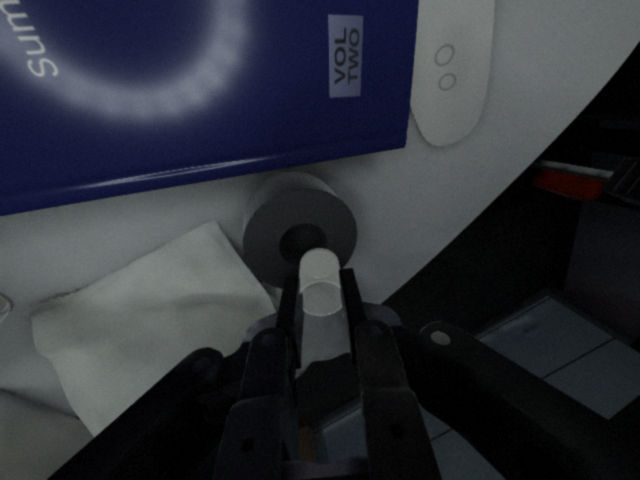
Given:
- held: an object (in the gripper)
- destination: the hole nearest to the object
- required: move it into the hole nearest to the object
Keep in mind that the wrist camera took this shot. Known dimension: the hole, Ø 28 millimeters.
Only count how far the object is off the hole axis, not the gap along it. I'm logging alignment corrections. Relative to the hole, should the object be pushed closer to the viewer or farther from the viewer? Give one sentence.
It should be pushed closer to the viewer.
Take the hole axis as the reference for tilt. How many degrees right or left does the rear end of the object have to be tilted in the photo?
12° right.
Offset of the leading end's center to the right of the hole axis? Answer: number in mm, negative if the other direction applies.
4.4
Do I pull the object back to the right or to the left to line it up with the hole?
left
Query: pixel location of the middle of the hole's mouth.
[303, 245]
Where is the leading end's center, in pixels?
[319, 263]
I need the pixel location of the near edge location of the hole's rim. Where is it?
[294, 225]
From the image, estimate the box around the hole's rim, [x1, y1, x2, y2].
[279, 223, 326, 265]
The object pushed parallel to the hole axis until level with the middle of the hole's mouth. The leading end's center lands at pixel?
[317, 258]
